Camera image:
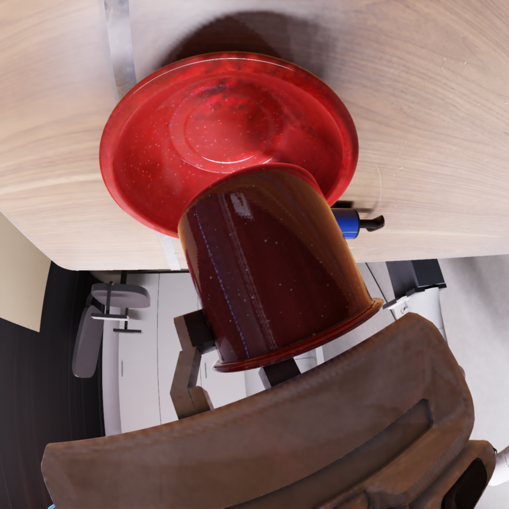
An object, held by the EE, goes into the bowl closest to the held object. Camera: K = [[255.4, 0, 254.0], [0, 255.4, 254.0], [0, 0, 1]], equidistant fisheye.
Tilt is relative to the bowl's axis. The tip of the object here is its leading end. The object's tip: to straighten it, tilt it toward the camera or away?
Away, by 11°.
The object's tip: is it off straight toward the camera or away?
Toward, by 11°.
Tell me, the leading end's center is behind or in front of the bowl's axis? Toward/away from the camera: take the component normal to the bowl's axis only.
In front
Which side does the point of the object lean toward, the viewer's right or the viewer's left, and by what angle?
The viewer's left, 16°
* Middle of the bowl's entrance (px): [230, 182]
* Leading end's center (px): [244, 202]
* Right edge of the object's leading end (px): [303, 184]
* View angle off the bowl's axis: 48 deg
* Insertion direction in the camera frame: [-0.09, -0.90, 0.43]
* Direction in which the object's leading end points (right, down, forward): [-0.35, -0.91, 0.23]
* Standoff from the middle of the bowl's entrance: 18.1 mm
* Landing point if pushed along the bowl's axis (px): [242, 179]
